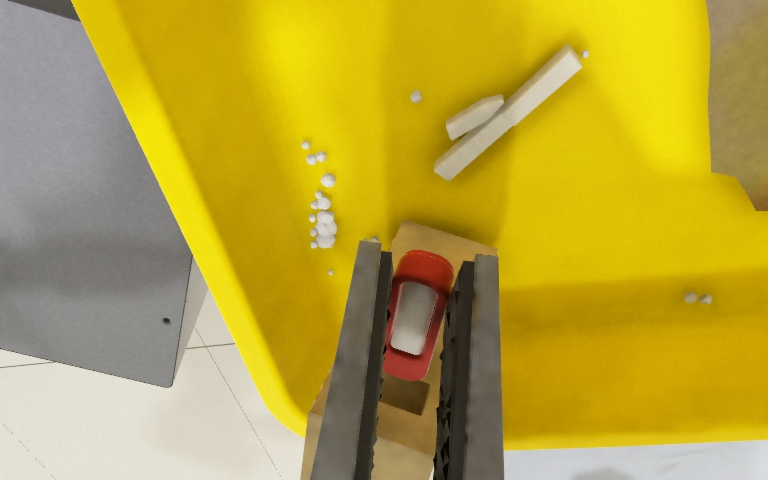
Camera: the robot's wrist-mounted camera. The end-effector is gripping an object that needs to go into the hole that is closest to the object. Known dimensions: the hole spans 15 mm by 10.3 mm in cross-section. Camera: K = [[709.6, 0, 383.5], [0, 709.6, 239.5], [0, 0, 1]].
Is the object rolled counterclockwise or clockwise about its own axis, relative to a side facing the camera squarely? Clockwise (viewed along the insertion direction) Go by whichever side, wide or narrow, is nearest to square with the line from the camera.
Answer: Clockwise
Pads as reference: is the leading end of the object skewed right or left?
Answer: Left
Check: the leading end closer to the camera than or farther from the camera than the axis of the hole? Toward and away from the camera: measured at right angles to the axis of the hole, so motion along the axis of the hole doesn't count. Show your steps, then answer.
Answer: Leading end at (402, 365), hole at (398, 390)
Gap along the axis ≈ 11.8 mm
Pushed straight in, it lands at (395, 395)
Its miss has a component of 5.8 px closer to the camera
Scale that way ≈ 3.26 px/mm
Offset = 5.8 / 3.26 = 1.8 mm
So: Closer
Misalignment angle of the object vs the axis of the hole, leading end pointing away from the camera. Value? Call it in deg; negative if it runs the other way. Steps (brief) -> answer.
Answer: If it were straight, the object would be seen about 40° from end-on
It's seen about 31° from end-on
Its tail end leans 40 - 31 = 9° closer to the camera, so its leading end points farther from the camera
So: +9
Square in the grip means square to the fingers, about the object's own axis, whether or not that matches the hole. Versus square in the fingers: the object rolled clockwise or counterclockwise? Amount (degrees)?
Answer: 12° clockwise
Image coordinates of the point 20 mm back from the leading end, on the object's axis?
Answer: (414, 318)
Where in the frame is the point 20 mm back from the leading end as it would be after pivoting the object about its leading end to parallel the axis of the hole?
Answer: (417, 307)
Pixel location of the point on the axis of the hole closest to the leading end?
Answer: (406, 360)
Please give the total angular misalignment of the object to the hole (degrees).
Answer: 9
